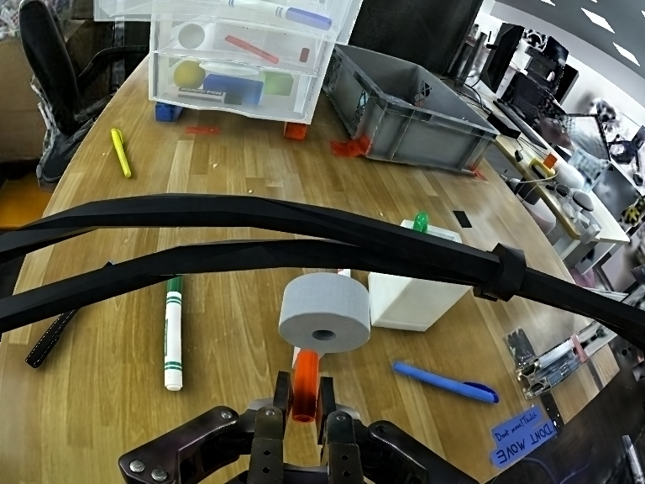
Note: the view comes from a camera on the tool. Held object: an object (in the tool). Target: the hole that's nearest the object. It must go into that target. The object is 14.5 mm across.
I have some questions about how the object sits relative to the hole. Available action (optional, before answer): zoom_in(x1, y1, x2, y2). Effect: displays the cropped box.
zoom_in(250, 310, 390, 450)
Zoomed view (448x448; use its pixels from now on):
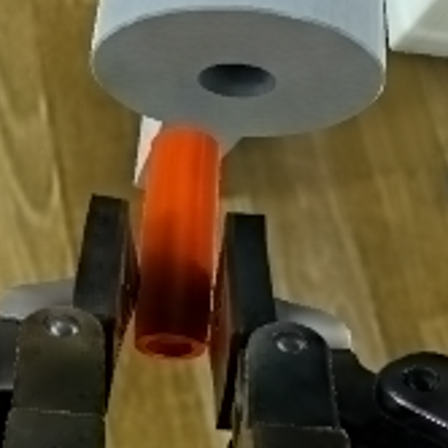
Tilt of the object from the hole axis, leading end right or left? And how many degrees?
1 degree left
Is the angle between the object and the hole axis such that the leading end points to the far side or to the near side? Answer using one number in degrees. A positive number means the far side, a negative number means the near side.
12
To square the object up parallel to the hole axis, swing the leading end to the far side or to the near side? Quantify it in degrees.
12 degrees to the near side
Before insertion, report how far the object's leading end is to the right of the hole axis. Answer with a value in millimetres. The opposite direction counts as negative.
-9.6
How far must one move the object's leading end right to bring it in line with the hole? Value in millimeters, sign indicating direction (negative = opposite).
9.6
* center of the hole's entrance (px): (236, 81)
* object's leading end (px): (185, 147)
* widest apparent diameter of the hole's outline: 79 px
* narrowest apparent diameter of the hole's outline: 34 px
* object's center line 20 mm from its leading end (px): (179, 228)
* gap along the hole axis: 16.3 mm
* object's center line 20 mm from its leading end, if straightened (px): (176, 236)
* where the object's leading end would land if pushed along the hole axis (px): (192, 78)
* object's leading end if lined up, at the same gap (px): (231, 150)
